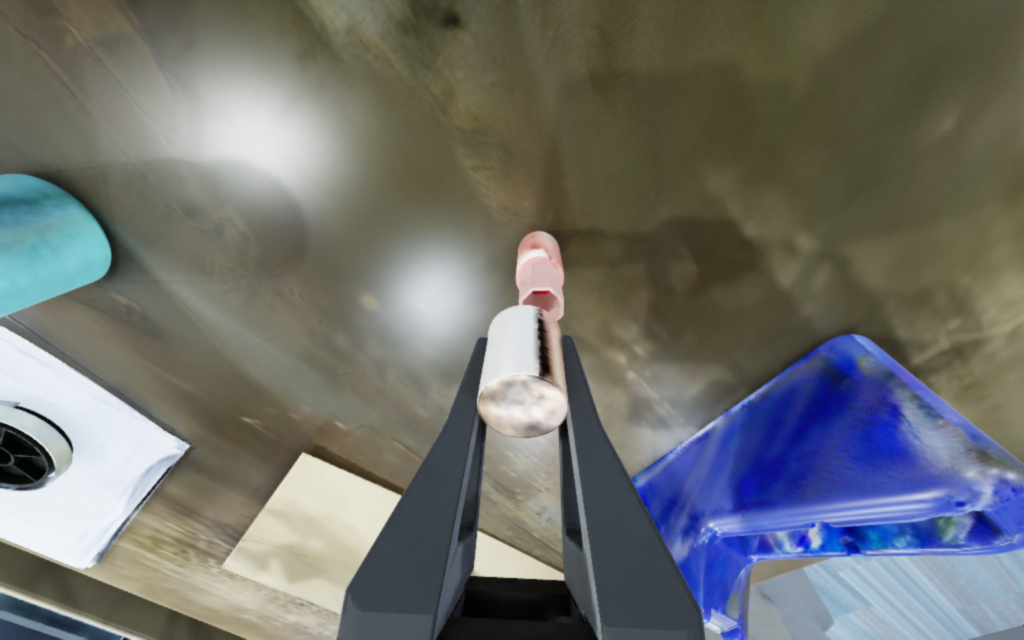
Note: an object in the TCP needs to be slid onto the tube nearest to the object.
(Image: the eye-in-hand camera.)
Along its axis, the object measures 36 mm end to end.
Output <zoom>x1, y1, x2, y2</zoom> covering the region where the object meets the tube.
<zoom>410, 250, 610, 450</zoom>
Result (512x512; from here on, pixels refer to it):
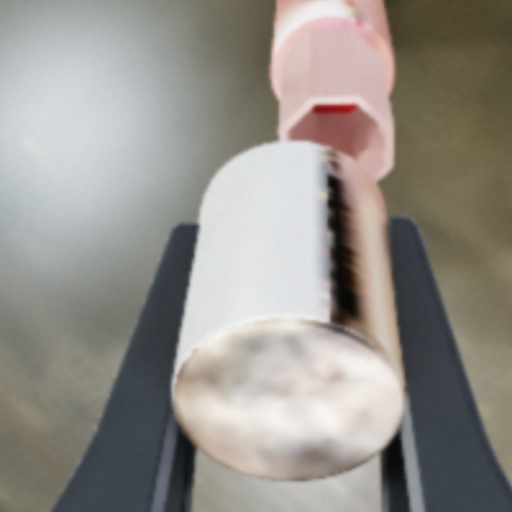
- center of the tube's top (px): x=335, y=148
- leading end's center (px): x=293, y=217
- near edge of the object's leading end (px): x=291, y=138
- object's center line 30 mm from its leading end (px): x=289, y=369
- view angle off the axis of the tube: 27°
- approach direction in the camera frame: [0.05, -0.48, 0.87]
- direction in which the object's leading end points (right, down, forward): [0.04, -0.55, 0.83]
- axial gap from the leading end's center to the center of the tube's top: 30.2 mm
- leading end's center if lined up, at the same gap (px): x=340, y=244
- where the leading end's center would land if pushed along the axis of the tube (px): x=296, y=124
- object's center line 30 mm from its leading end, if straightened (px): x=288, y=354
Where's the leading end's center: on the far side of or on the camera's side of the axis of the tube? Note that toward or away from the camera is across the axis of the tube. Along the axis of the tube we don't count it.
camera's side
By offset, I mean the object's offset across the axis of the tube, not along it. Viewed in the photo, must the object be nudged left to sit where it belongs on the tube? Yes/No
No
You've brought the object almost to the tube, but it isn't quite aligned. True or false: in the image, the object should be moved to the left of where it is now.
False
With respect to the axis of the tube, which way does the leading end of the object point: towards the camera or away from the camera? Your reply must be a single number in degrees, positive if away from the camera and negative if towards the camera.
-4
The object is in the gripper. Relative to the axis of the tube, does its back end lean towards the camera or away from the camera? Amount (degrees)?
away, 4°
